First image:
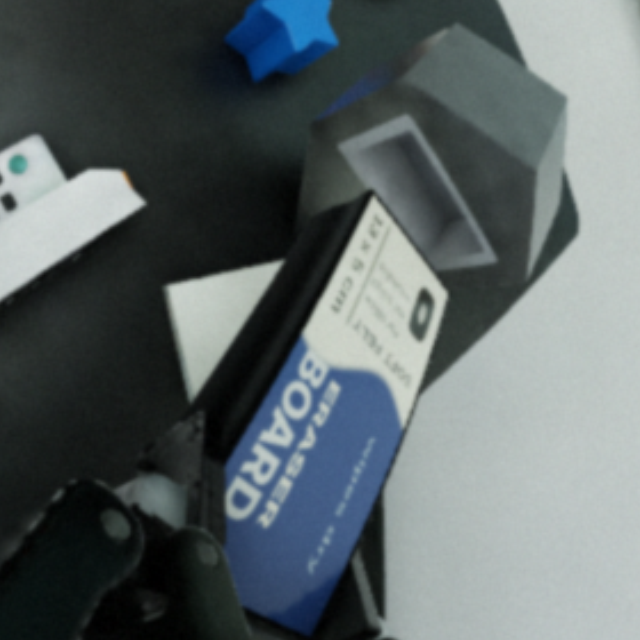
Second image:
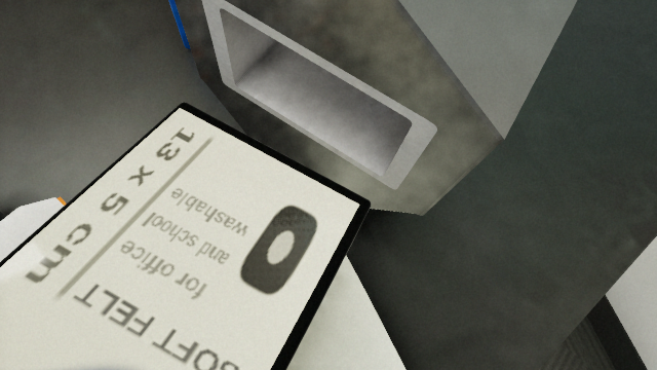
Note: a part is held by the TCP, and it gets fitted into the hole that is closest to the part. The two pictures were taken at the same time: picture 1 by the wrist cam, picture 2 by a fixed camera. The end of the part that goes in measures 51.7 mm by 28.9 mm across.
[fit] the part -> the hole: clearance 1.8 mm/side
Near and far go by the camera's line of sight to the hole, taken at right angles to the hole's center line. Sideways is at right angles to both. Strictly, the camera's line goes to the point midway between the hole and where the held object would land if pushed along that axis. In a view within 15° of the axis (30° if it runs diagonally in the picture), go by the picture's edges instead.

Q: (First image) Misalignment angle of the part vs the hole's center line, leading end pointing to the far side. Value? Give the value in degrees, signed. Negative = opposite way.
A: 10
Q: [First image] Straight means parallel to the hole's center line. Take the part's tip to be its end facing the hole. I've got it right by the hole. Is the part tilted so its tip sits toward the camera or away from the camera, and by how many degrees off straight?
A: Tip away from the camera, 10°
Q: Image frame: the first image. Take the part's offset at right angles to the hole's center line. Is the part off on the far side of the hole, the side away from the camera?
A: Yes
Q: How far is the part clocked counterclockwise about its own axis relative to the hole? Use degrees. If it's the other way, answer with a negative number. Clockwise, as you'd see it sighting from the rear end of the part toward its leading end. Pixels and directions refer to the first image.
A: 0
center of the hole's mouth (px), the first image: x=417, y=202
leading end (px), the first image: x=383, y=253
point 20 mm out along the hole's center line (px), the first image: x=392, y=236
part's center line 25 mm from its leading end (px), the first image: x=361, y=304
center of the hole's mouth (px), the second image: x=309, y=100
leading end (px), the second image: x=271, y=181
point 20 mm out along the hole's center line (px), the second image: x=266, y=154
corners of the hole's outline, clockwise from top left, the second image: x=218, y=6, x=414, y=122, x=382, y=177, x=235, y=85
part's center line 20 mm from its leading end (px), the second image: x=226, y=240
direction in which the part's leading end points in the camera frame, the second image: [0.44, -0.69, 0.57]
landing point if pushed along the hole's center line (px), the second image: x=320, y=118
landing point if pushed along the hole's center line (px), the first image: x=413, y=213
